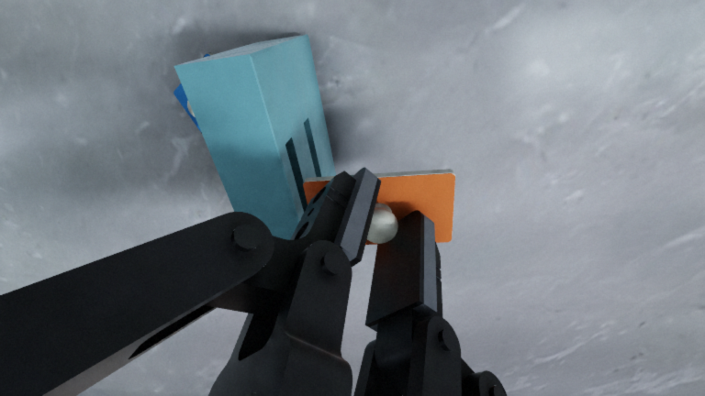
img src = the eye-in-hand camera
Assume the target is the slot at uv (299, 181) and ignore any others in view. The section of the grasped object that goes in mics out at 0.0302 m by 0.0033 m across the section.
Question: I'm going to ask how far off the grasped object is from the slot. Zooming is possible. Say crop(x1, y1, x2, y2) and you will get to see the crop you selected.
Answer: crop(260, 60, 500, 300)
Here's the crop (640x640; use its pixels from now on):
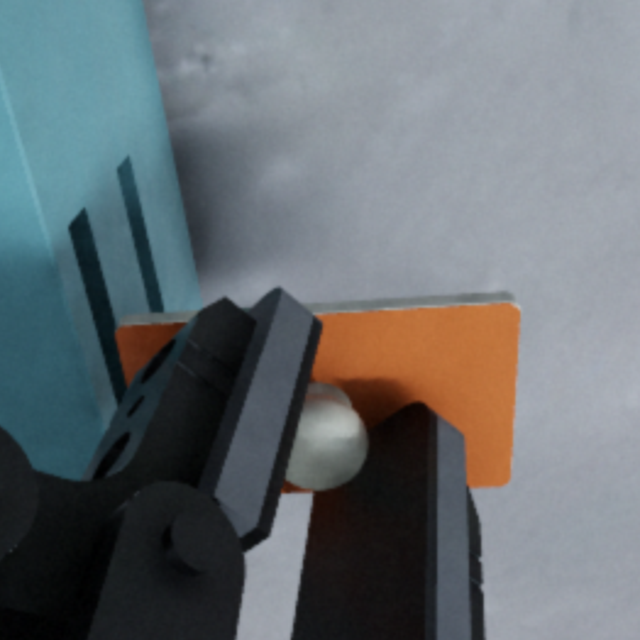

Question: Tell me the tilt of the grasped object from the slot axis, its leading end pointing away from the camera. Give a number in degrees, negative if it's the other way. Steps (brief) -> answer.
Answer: If it were straight, the grasped object would be seen about 70° from end-on
It's seen about 74° from end-on
Its tail end leans 74 - 70 = 4° further from the camera, so its leading end points nearer to the camera
Answer: -4

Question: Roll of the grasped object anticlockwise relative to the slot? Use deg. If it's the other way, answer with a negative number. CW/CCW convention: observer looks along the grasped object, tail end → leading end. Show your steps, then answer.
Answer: Across its leading end, its midline runs from [114, 320] to [153, 490]
Matched to the slot, that would run from [114, 320] to [153, 491]
So it's rolled about 0°
Answer: 0

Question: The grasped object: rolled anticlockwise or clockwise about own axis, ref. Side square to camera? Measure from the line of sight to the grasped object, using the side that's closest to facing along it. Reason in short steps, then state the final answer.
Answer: Across its leading end, its midline runs from [114, 320] to [153, 490]
Square to the camera, that would run from [131, 307] to [139, 515]
So it's rolled about 34° anticlockwise
Answer: Anticlockwise

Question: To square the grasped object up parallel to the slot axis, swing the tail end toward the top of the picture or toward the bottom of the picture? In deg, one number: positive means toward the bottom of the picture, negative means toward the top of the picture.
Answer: 0

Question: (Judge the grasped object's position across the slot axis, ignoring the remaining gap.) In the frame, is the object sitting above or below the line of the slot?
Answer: Below

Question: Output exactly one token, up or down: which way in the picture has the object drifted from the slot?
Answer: down
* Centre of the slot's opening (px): [105, 323]
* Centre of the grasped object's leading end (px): [135, 411]
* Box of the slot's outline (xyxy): [67, 205, 136, 431]
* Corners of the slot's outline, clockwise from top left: [85, 205], [136, 403], [124, 431], [67, 226]
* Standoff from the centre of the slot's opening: 5.2 mm
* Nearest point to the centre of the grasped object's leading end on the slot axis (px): [138, 321]
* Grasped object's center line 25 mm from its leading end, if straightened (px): [306, 404]
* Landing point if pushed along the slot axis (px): [101, 412]
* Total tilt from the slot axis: 4°
